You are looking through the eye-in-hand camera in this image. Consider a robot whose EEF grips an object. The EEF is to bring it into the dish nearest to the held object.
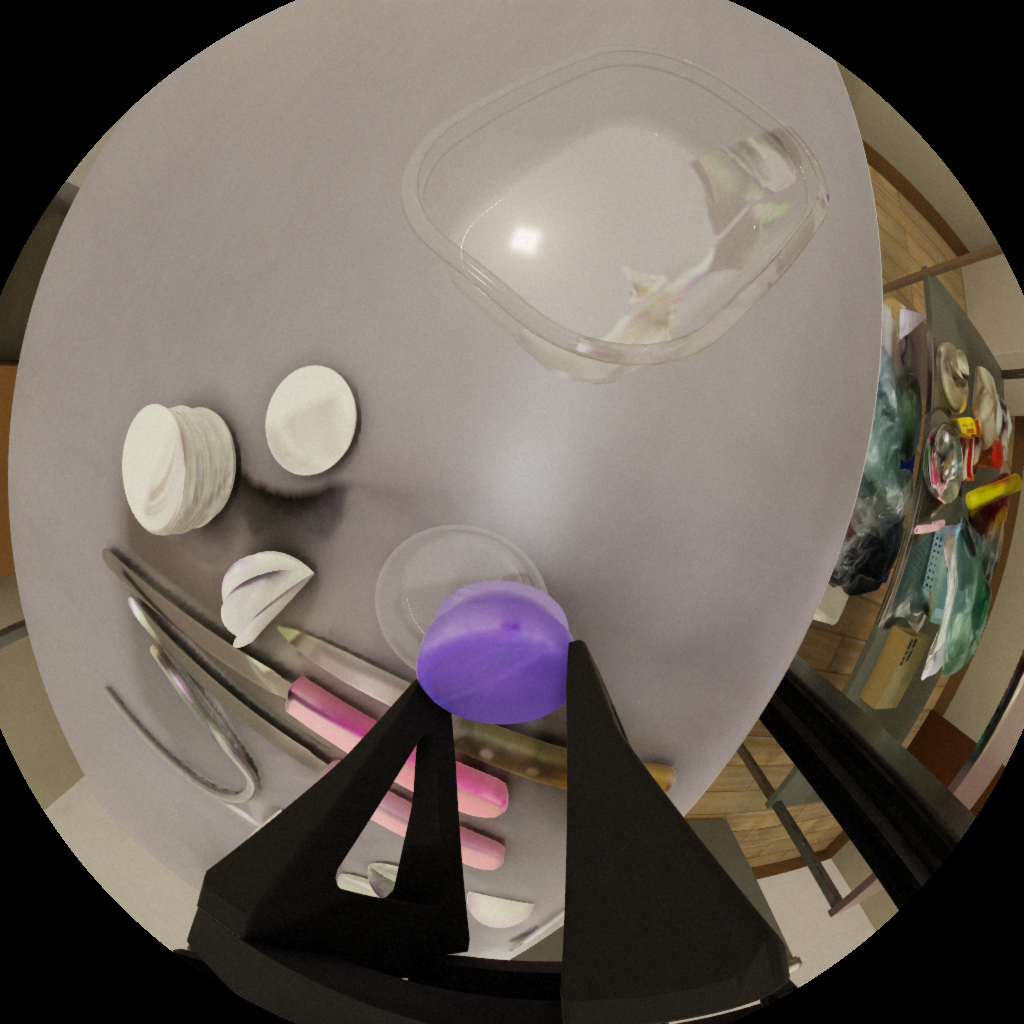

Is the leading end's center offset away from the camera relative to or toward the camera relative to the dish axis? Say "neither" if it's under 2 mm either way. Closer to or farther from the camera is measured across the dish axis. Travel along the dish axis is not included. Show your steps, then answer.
Leading end at (500, 632), dish at (459, 612)
Gap along the axis ≈ 20.3 mm
Pushed straight in, it lands at (504, 605)
Its miss has a component of 19.7 px toward the camera
Scale that way ≈ 2.74 px/mm
Offset = 19.7 / 2.74 = 7.2 mm
Final answer: Toward
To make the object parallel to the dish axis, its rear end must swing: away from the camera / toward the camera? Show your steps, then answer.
Leading end at (500, 632)
10 mm back along its center line: (498, 659)
If it were straight, that would be at (498, 650)
The difference has a component of 10.2 px away from the camera
At about 3.31 px/mm, that's 10.2 / 3.31 = 3.1 mm
Its rear end leans asin(3.1 / 10) = 18° that way, so its leading end points toward the camera
Final answer: Toward
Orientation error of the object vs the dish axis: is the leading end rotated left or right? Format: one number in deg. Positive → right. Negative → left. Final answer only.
-5
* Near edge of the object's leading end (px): (519, 582)
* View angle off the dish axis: 26°
